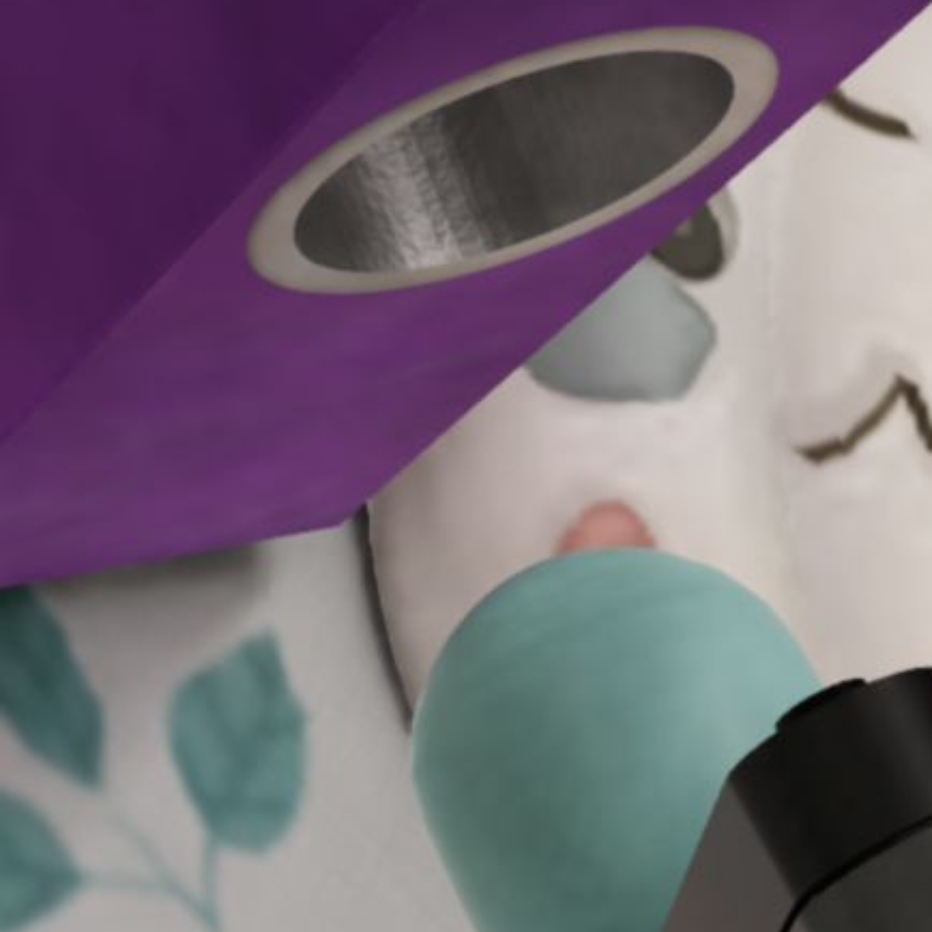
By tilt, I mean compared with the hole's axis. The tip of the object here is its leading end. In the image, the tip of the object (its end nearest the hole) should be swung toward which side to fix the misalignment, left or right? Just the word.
right
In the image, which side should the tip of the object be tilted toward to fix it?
Right
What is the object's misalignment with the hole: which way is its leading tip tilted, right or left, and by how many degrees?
Left, 5.7 degrees
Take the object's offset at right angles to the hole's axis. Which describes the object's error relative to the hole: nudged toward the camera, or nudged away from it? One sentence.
It's nudged toward the camera.
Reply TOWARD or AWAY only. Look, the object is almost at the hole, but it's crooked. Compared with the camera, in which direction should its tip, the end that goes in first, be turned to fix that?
TOWARD
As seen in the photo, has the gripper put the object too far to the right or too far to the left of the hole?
It has put it too far to the left.
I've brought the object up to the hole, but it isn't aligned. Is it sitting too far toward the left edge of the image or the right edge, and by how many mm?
The left edge, 11.2 mm
